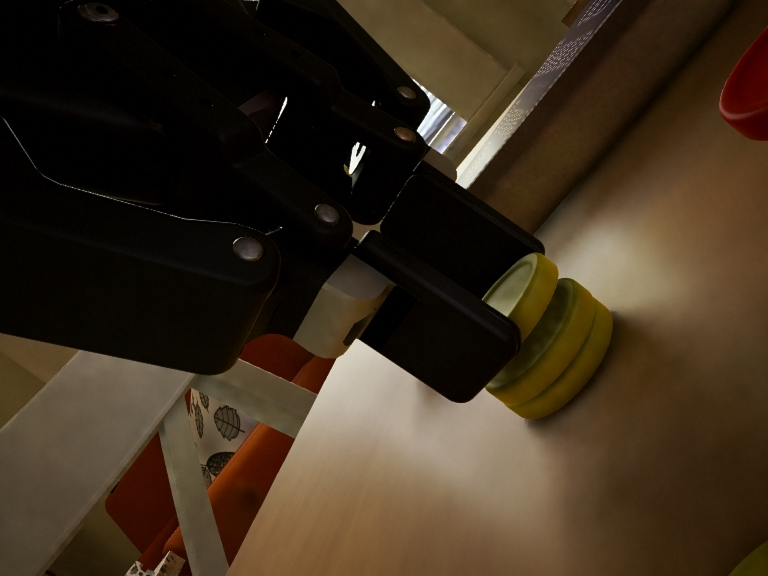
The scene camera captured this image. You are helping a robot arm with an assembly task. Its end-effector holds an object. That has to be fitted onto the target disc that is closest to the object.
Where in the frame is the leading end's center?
[512, 321]

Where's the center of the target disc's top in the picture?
[525, 332]

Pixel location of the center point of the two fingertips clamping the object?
[508, 324]

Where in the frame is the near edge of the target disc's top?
[548, 349]

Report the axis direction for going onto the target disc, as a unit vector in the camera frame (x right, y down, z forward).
[0.80, 0.58, 0.13]

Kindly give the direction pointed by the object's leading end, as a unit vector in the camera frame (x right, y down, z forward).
[0.81, 0.59, 0.06]

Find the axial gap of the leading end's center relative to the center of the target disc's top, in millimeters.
3.7 mm

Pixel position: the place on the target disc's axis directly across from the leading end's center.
[512, 323]

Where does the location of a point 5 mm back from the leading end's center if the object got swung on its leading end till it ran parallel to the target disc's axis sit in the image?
[495, 309]

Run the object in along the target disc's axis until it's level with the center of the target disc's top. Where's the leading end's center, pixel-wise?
[525, 331]

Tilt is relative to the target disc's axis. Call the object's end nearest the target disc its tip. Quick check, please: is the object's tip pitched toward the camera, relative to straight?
Yes

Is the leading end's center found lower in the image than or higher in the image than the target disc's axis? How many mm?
higher, 0.2 mm

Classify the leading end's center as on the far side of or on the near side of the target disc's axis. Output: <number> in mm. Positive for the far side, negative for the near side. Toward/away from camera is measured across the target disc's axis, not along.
0.3
